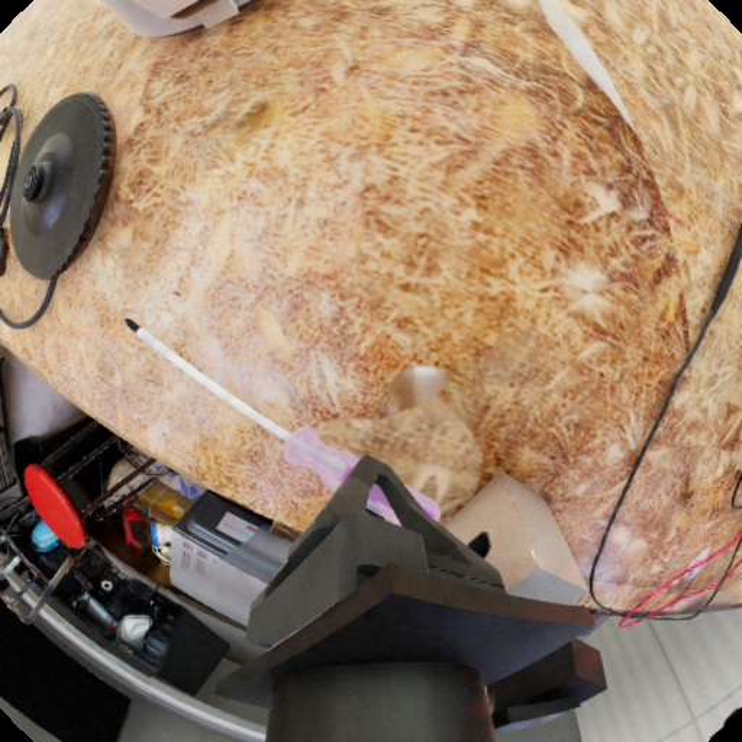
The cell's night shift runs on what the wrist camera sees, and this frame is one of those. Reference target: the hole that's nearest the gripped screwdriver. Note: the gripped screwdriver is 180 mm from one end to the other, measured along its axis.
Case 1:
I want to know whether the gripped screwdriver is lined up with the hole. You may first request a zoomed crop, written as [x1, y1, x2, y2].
[340, 430, 540, 630]
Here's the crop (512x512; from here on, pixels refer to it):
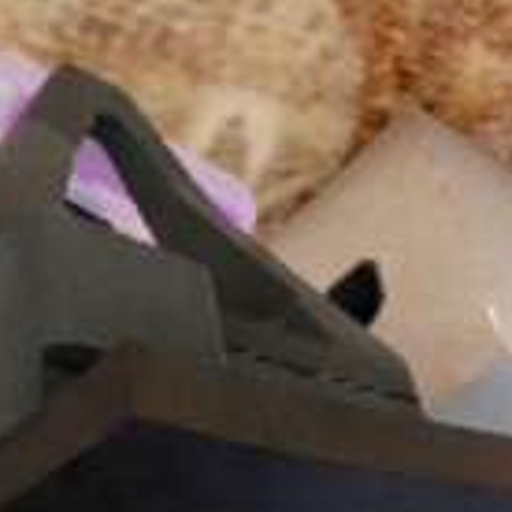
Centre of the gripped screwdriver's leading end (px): [236, 232]

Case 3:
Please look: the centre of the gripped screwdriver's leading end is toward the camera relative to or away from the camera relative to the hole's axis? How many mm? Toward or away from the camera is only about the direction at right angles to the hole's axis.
6 mm toward

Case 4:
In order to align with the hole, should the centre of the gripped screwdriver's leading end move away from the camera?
Yes
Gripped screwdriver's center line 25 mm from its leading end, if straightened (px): [131, 172]
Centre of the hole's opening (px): [349, 305]
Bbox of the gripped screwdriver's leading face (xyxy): [212, 198, 261, 267]
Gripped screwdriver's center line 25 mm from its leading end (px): [130, 176]

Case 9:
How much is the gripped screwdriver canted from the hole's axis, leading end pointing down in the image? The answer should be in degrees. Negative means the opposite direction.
-2
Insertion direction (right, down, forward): [0.82, 0.57, 0.08]
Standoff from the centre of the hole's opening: 36 mm
